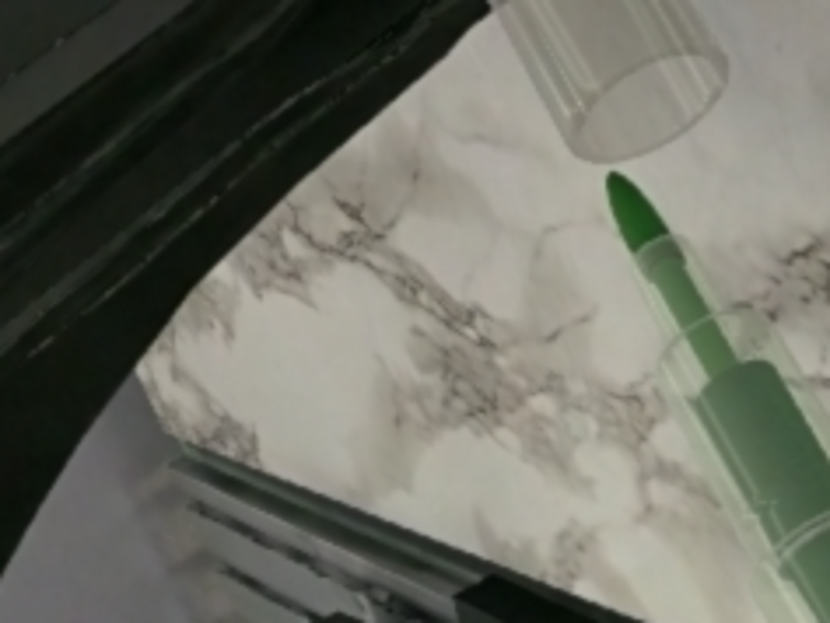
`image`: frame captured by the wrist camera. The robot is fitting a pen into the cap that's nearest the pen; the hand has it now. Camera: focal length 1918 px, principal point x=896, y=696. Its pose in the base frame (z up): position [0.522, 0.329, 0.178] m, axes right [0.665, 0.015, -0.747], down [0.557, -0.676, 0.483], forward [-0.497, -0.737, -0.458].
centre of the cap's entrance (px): x=650, y=106
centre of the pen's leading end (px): x=609, y=172
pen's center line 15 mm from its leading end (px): x=726, y=374
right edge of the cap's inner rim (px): x=714, y=67
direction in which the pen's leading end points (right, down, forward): [-0.48, -0.84, 0.26]
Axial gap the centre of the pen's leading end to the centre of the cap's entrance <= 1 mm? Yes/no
yes
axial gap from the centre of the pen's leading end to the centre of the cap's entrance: 0.6 mm
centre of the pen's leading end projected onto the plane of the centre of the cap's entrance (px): x=604, y=163
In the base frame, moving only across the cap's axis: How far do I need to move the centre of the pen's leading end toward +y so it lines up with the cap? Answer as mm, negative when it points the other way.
4.0
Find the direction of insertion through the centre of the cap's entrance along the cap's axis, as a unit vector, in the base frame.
[-0.88, 0.46, -0.11]
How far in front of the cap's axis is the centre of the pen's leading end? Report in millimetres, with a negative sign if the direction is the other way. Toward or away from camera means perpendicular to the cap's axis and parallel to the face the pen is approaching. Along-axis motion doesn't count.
-3.2
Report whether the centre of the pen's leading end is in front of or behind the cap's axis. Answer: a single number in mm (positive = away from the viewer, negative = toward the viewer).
3.2
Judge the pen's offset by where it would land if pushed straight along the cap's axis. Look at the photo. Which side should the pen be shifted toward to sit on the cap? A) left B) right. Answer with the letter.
B
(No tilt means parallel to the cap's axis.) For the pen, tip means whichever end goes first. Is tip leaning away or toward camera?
away
